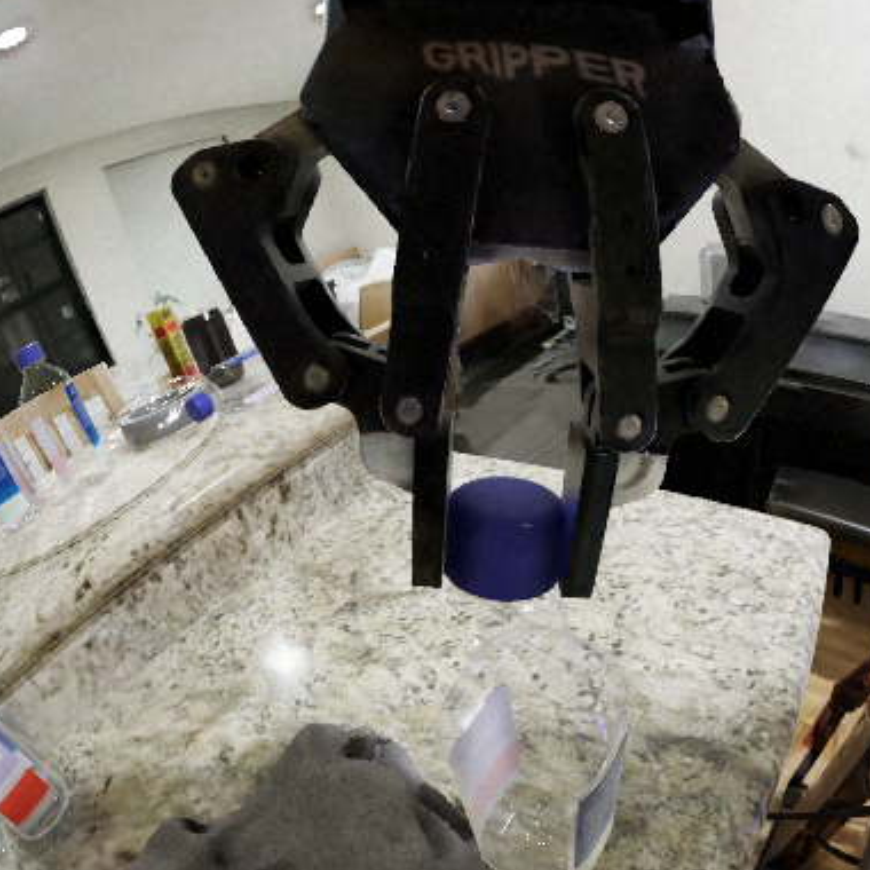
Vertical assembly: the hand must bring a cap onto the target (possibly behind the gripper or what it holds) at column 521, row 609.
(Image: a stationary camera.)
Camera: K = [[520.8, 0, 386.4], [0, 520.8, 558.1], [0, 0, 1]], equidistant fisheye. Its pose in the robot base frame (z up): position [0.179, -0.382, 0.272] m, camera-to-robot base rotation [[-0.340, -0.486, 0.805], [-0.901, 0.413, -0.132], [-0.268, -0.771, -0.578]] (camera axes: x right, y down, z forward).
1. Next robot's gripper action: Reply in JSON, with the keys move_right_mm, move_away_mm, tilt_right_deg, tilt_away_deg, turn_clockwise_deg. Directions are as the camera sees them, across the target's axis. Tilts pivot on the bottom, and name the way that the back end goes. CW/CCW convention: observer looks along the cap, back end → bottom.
{"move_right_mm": 3.5, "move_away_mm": -2.9, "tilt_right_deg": -13, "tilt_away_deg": -4, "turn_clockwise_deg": 0}

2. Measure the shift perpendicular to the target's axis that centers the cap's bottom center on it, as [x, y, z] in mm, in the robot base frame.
[-4.1, -1.9, 0.0]

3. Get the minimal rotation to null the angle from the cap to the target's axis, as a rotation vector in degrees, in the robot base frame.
[-13, 2, 0]

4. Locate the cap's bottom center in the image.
[501, 565]

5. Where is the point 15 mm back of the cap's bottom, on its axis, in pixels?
[506, 514]

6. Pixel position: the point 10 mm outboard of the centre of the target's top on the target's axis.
[517, 582]

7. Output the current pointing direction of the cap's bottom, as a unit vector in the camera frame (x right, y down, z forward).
[0.04, 0.83, 0.55]

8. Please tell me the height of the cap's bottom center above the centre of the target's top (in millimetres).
13.9

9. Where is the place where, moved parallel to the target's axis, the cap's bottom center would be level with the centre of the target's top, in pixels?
[508, 603]
